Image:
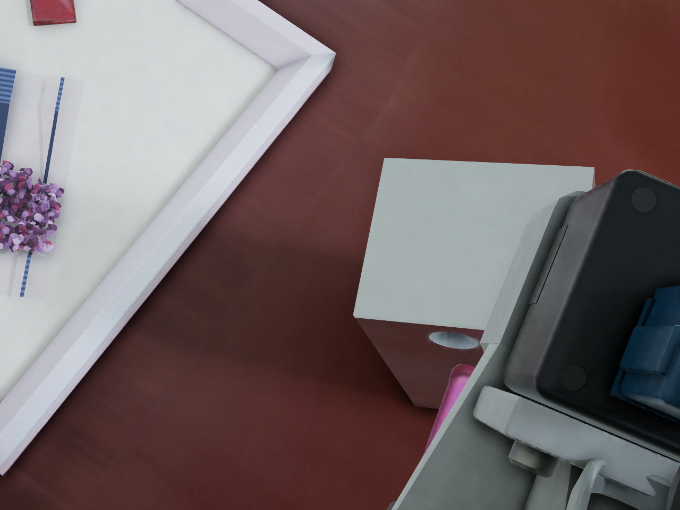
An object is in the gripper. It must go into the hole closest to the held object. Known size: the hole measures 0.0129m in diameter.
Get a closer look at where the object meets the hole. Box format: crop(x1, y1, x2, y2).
crop(390, 300, 550, 460)
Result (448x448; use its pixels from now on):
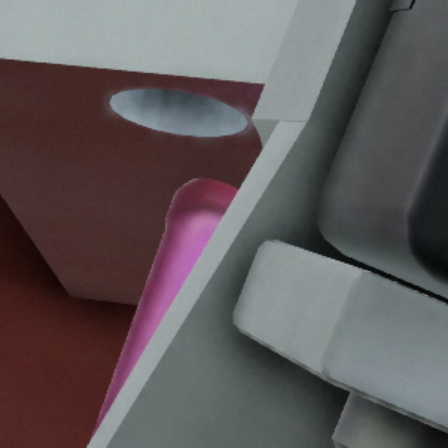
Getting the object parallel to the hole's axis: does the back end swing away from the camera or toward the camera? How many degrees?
Away, 7°
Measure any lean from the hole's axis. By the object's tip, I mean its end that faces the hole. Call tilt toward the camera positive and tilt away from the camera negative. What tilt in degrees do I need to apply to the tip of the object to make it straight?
+7°
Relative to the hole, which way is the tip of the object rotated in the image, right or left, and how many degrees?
Right, 10 degrees
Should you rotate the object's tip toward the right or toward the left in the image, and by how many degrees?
Toward the left, 10°
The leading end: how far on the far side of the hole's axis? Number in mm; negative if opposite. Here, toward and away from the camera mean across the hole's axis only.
2
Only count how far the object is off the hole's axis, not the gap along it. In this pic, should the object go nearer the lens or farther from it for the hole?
Nearer
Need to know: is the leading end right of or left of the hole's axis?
Right
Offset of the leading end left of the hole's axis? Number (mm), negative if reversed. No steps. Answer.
-5
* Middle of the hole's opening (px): (178,113)
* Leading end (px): (218,194)
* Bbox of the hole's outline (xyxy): [109, 88, 247, 136]
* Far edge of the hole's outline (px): (175,133)
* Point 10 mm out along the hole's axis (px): (162,214)
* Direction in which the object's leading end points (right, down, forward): [0.36, -0.82, 0.45]
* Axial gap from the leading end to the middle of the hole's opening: 7 mm
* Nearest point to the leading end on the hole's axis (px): (167,179)
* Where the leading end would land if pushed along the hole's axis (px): (228,127)
